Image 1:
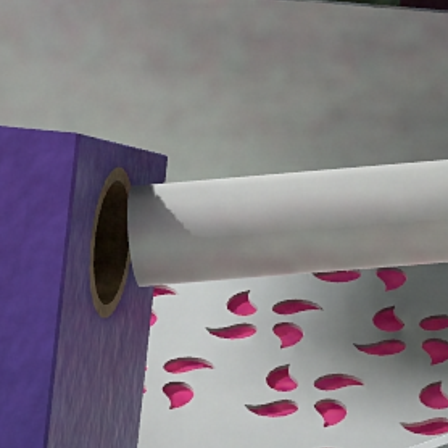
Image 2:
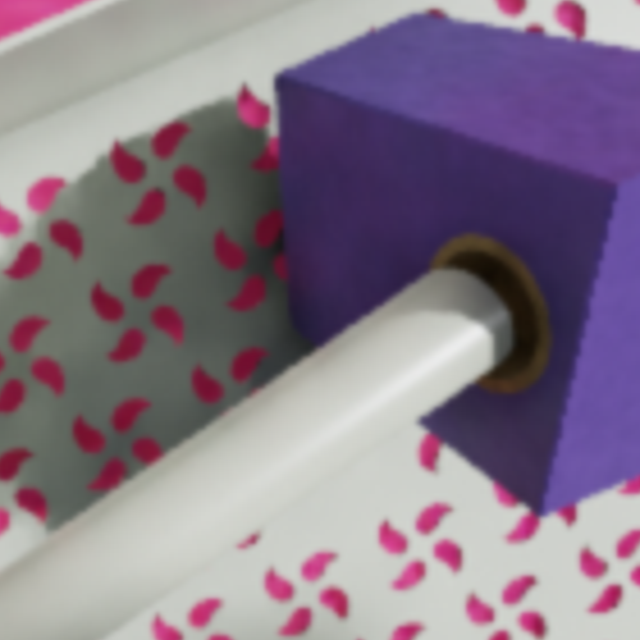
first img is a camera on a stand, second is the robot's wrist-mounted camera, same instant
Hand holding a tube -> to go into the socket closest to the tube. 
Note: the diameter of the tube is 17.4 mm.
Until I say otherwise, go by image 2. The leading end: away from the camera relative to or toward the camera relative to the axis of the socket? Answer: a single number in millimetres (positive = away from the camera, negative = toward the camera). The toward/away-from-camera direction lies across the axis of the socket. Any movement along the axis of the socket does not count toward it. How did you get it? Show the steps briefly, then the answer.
Image 2: leading end at [461, 318], socket at [483, 316]
Image 1: leading end at [136, 236], socket at [112, 242]
Let g be the gap along the axis, d the offset away from image 2's camera, and s the offset downward in image 2
s ≈ -1.0 mm
In image 2 it looks 2.6 mm out along the axis: 0.83 g + 0.55 d = 2.6
In image 1 it looks -1.5 mm across the axis (down is positive): 0.76 d - 0.66 s = -1.5
Solving: g = 5.0 mm, d = -2.8 mm
Answer: -2.8

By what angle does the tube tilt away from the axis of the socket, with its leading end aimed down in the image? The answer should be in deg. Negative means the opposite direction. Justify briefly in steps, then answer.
Leading end at [461, 318]
50 mm back along its center line: [201, 499]
If it were straight, that would be at [164, 445]
The difference has a component of 63.5 px down in the image
At about 6.43 px/mm, that's 63.5 / 6.43 = 9.9 mm
Its rear end leans asin(9.9 / 50) = 11° that way, so its leading end points up in the image
Answer: -11

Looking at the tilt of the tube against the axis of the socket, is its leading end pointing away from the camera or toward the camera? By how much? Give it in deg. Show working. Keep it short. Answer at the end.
If it were straight, the tube would be seen about 58° from end-on
It's seen about 54° from end-on
Its rear end leans 58 - 54 = 4° toward the camera, so its leading end points away from the camera
Answer: Away, 4 degrees
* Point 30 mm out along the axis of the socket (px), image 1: [278, 259]
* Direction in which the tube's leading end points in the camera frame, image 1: [-0.99, 0.09, 0.13]
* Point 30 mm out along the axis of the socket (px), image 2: [307, 391]
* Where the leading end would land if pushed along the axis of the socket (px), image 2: [492, 305]
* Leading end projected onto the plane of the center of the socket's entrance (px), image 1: [108, 233]

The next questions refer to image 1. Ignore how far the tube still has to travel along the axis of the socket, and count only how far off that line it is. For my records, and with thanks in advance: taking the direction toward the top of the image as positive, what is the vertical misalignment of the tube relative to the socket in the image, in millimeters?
+1.5 mm

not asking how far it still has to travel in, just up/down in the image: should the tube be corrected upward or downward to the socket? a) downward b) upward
a
